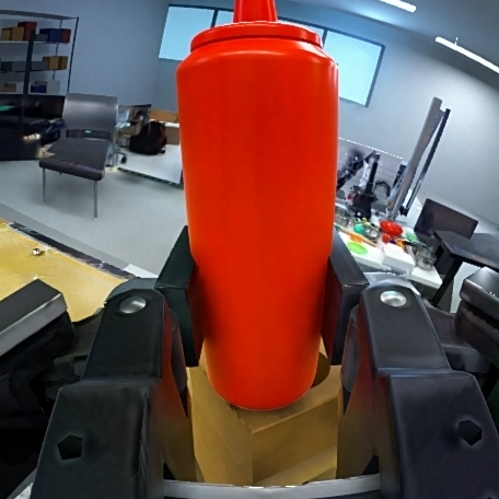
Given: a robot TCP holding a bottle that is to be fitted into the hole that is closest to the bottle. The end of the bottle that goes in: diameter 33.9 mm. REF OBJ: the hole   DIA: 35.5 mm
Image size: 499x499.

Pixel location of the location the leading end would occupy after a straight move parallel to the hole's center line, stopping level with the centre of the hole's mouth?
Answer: [261, 393]

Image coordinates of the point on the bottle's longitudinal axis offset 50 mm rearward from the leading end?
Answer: [260, 219]

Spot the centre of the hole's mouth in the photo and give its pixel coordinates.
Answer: [282, 365]

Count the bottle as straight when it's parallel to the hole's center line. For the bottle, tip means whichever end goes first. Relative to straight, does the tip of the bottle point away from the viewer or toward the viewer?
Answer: away

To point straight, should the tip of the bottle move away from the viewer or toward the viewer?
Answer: toward

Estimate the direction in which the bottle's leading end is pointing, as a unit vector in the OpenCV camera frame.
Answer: [0.03, 0.92, 0.40]

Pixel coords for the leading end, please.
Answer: [261, 372]

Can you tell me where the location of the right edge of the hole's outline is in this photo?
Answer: [329, 363]

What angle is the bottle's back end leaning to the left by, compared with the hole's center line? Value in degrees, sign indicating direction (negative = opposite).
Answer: -1

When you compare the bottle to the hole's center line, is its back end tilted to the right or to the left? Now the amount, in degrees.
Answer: Right, 1°

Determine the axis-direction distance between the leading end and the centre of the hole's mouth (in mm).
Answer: 8.5 mm

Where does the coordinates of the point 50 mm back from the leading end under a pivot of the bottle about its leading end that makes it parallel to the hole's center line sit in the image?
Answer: [257, 210]

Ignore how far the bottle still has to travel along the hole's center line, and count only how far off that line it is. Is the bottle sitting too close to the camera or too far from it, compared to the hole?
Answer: Too close

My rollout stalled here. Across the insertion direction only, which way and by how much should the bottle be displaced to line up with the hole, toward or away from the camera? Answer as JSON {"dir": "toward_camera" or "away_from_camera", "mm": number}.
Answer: {"dir": "away_from_camera", "mm": 17.4}
